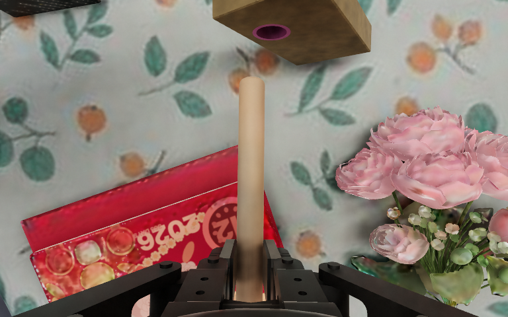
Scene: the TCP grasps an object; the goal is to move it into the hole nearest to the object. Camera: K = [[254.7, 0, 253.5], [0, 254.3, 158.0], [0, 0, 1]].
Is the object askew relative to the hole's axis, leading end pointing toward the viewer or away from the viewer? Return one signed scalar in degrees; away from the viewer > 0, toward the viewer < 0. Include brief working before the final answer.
If it were straight, the object would be seen about 76° from end-on
It's seen about 69° from end-on
Its back end leans 76 - 69 = 7° toward the viewer, so its leading end points away from the viewer
Final answer: 7

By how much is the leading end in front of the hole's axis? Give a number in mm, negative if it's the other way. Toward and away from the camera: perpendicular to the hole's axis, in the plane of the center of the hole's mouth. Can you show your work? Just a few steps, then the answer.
Leading end at (252, 78), hole at (271, 32)
Gap along the axis ≈ 30.7 mm
Pushed straight in, it lands at (252, 25)
Its miss has a component of 7.7 px toward the viewer
Scale that way ≈ 0.72 px/mm
Offset = 7.7 / 0.72 = 10.7 mm
Final answer: 10.7

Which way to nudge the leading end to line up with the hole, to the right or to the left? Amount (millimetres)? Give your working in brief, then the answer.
Leading end at (252, 78), hole at (271, 32)
Gap along the axis ≈ 30.7 mm
Pushed straight in, it lands at (252, 25)
Its miss has a component of 19.0 px to the left
Scale that way ≈ 1.64 px/mm
Offset = 19.0 / 1.64 = 11.6 mm
Final answer: Right, 11.6 mm

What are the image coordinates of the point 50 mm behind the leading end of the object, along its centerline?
(251, 161)

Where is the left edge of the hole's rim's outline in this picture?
(256, 32)

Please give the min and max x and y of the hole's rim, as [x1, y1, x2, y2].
[256, 25, 286, 39]

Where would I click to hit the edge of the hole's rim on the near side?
(272, 25)

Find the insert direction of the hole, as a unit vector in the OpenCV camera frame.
[0.01, -1.00, -0.06]

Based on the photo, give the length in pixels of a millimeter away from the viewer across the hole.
0.7

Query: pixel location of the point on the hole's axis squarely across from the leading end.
(270, 82)
